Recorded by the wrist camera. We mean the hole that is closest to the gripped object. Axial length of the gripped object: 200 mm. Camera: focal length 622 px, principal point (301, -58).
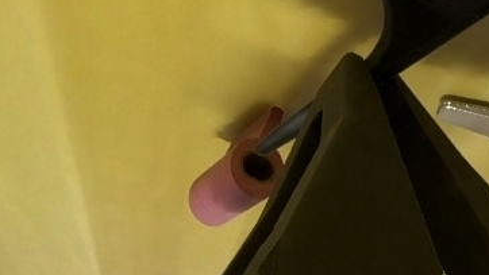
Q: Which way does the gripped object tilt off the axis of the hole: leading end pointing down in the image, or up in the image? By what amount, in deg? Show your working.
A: Leading end at (260, 151)
50 mm back along its center line: (338, 98)
If it were straight, that would be at (346, 87)
The difference has a component of 13.1 px down in the image
At about 3.96 px/mm, that's 13.1 / 3.96 = 3.3 mm
Its rear end leans asin(3.3 / 50) = 4° that way, so its leading end points up in the image
Answer: Up, 4 degrees
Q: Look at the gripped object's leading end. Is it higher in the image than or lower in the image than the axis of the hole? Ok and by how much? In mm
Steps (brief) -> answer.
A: Leading end at (260, 151), hole at (258, 167)
Gap along the axis ≈ 5.8 mm
Pushed straight in, it lands at (252, 157)
Its miss has a component of 8.9 px up in the image
Scale that way ≈ 3.34 px/mm
Offset = 8.9 / 3.34 = 2.7 mm
Answer: Higher, 2.7 mm
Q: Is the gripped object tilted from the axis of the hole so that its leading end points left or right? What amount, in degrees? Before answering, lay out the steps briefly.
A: Leading end at (260, 151)
50 mm back along its center line: (338, 98)
If it were straight, that would be at (346, 87)
The difference has a component of 8.4 px left
At about 3.74 px/mm, that's 8.4 / 3.74 = 2.2 mm
Its rear end leans asin(2.2 / 50) = 3° that way, so its leading end points right
Answer: Right, 3 degrees
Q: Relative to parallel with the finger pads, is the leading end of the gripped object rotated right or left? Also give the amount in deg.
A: Left, 2 degrees
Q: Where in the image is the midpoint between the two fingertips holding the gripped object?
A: (358, 80)
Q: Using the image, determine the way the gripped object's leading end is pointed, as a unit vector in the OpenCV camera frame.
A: [-0.42, 0.50, 0.76]
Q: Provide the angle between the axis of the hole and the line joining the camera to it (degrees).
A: 29 degrees
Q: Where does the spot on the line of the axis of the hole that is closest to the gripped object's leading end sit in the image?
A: (266, 161)
